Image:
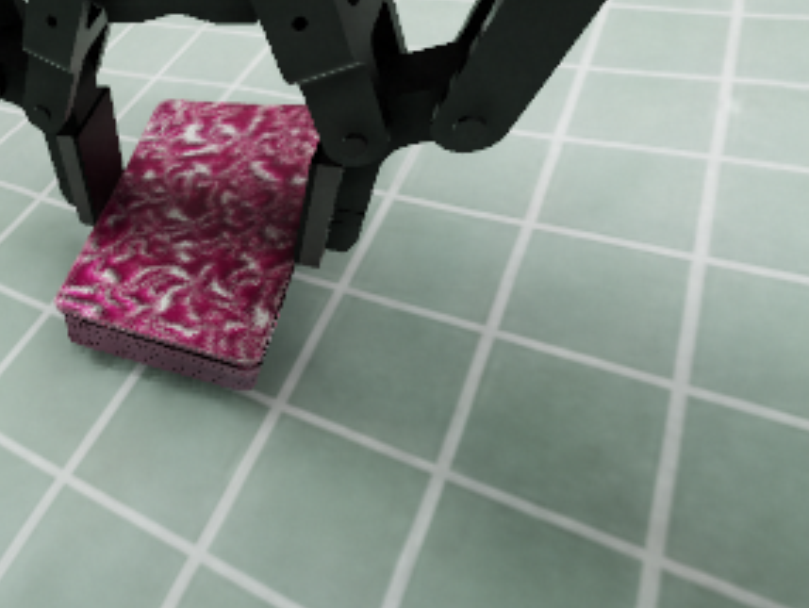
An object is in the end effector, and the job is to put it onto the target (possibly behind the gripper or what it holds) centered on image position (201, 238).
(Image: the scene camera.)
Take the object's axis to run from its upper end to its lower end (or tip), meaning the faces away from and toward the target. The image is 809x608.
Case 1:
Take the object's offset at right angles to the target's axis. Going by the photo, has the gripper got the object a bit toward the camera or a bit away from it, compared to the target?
A bit toward the camera, 3 mm.
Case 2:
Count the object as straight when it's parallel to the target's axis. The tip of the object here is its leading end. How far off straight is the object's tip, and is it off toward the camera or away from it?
9°, away from the camera
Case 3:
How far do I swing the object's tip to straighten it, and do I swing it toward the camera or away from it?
9°, toward the camera
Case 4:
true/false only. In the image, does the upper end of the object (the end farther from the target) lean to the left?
true
